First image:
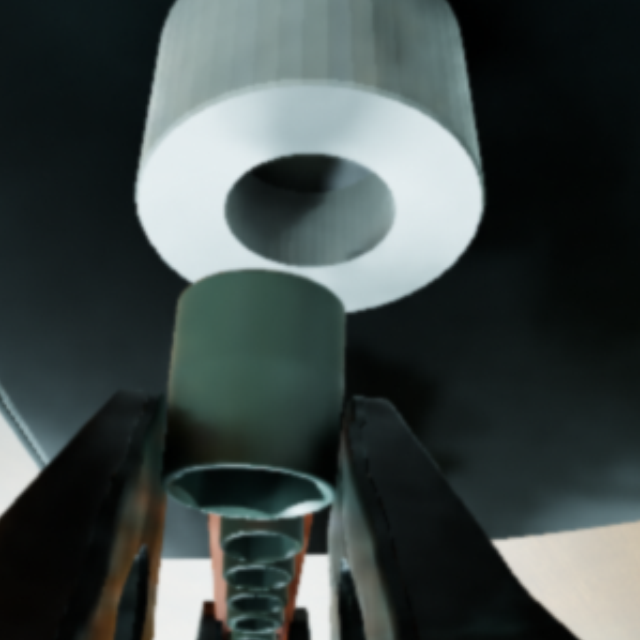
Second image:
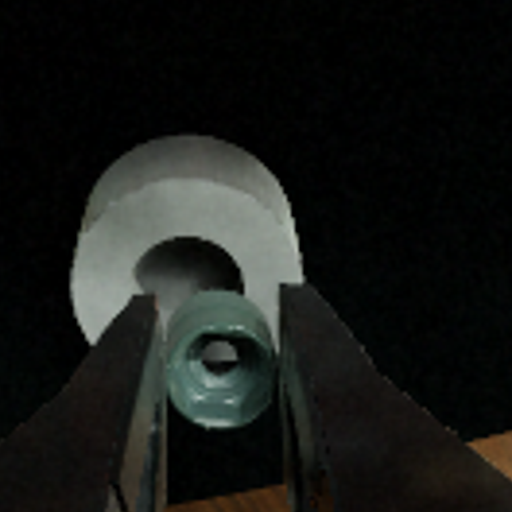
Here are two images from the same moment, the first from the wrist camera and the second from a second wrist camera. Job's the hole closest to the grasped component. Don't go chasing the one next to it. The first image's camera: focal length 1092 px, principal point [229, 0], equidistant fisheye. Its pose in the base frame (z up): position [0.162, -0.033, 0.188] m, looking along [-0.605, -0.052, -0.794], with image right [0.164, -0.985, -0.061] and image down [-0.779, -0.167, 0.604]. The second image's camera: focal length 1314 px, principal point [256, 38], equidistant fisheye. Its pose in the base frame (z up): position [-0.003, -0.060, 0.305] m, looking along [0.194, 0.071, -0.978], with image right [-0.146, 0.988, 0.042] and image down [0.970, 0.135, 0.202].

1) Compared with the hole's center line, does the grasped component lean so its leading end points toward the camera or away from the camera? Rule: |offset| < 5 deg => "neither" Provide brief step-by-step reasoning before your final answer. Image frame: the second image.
If it were straight, the grasped component would be seen about 25° from end-on
It's seen about 16° from end-on
Its back end leans 25 - 16 = 9° toward the camera, so its leading end points away from the camera
So: Away

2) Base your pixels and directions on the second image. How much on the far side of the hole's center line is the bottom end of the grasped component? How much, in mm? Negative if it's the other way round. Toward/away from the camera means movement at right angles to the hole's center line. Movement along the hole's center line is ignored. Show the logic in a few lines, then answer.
The second image: leading end at [217, 340], hole at [186, 290]
The first image: leading end at [261, 306], hole at [310, 213]
Let g be the gap along the axis, d the offset away from the second image's camera, and s the offset to the right in the second image
s ≈ 4.7 mm
In the second image it looks 7.5 mm out along the axis: 0.38 g + 0.92 d - 0.03 s = 7.5
In the first image it looks 9.0 mm out along the axis: 0.75 g - 0.66 d - 0.05 s = 9.0
Solving: g = 14.4 mm, d = 2.4 mm
So: +2.4

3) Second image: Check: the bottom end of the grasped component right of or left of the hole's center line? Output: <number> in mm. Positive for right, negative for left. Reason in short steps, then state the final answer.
Leading end at [217, 340], hole at [186, 290]
Gap along the axis ≈ 14.4 mm
Pushed straight in, it lands at [216, 302]
Its miss has a component of 29.2 px right
Scale that way ≈ 6.28 px/mm
Offset = 29.2 / 6.28 = 4.6 mm
So: +4.6
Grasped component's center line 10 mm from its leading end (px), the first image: [255, 401]
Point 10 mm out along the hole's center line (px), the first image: [309, 287]
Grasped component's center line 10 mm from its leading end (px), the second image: [219, 359]
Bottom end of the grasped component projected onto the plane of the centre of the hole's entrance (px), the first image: [267, 197]
